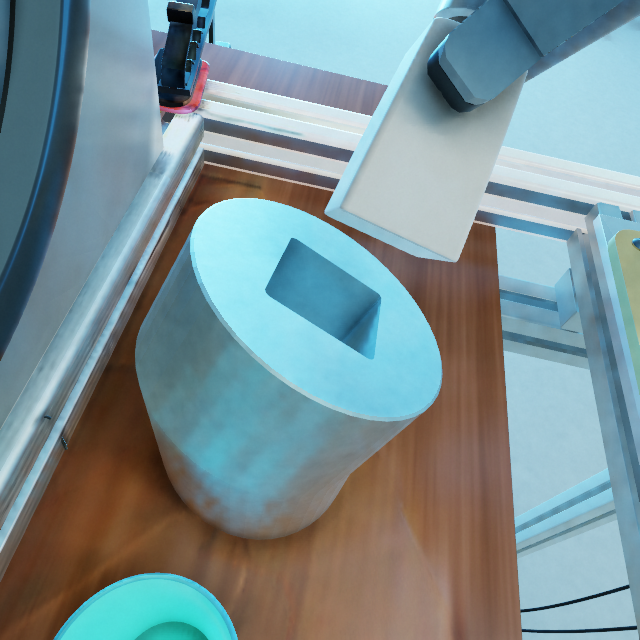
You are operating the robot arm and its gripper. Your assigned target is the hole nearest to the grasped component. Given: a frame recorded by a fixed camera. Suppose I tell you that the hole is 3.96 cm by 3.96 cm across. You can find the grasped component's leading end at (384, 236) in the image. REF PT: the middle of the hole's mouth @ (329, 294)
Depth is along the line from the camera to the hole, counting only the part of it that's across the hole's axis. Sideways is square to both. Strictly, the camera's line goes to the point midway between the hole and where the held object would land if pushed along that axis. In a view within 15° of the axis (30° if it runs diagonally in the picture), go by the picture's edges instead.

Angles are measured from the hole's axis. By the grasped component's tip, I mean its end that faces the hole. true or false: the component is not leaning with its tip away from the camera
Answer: true
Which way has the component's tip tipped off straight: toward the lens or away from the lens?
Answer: Toward the lens, by 27°.
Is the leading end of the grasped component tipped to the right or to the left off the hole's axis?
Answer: Right
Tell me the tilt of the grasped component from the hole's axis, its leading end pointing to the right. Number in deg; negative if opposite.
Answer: 15
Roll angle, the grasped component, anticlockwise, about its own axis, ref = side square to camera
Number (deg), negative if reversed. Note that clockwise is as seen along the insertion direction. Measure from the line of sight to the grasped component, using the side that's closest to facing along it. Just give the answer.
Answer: 13
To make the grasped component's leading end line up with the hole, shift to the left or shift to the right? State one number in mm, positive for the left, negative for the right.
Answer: 1.8
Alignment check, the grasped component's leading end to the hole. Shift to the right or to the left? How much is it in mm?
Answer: Left, 1.8 mm
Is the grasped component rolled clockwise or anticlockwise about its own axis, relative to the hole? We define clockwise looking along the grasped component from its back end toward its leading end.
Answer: Anticlockwise
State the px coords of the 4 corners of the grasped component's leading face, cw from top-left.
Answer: (322, 213), (339, 208), (458, 264), (418, 257)
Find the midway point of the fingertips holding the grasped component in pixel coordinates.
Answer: (418, 110)
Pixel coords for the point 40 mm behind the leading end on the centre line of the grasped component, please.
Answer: (441, 109)
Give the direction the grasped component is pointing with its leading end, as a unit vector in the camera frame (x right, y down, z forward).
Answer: [-0.40, 0.91, 0.11]
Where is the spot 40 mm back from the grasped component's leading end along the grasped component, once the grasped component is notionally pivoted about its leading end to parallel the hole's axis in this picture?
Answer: (478, 121)
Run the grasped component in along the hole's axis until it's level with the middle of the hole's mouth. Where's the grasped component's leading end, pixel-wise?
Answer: (334, 297)
